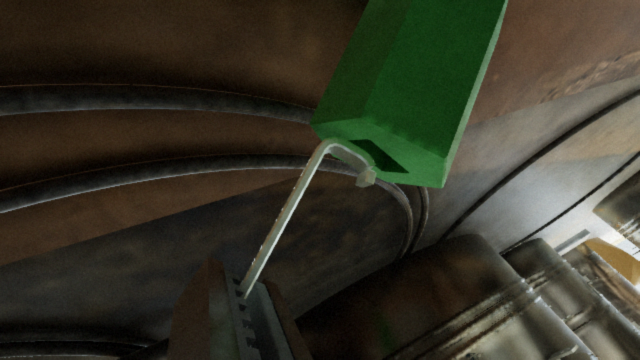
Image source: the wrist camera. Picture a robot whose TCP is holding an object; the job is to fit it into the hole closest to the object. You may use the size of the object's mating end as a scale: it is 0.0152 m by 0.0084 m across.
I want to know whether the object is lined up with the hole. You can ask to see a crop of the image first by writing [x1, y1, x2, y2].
[240, 90, 510, 360]
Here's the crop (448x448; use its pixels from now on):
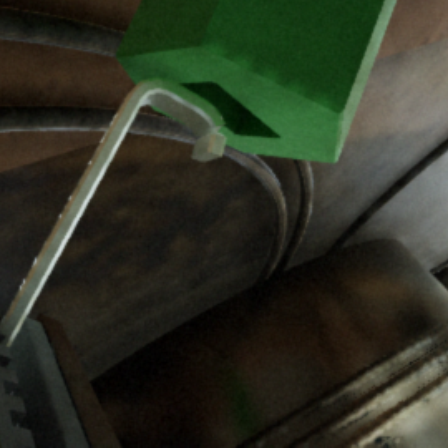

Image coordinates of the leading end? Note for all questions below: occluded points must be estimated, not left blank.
[185, 98]

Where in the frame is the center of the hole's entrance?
[226, 111]

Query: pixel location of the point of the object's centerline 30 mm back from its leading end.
[84, 290]

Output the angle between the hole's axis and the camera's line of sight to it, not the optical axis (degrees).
70 degrees

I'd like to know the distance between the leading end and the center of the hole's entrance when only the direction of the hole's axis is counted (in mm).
0.9 mm

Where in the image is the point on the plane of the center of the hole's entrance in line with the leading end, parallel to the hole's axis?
[187, 92]

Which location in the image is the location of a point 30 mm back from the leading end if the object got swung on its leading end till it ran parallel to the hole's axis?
[96, 296]

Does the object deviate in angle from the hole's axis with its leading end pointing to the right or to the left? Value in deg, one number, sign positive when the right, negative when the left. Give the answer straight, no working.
+3

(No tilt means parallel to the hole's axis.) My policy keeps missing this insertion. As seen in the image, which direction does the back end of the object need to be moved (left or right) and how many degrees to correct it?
Right, 3 degrees

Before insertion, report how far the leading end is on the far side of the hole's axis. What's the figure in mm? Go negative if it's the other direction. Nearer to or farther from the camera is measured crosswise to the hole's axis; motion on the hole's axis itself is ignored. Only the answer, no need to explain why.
-1.0

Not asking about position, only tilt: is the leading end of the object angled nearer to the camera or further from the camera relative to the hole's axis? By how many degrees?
0 degrees

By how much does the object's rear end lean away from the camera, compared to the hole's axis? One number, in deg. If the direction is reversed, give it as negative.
0

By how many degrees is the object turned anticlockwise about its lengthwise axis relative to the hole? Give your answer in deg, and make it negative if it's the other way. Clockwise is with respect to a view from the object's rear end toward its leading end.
+27

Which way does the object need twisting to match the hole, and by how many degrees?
Clockwise, 27°
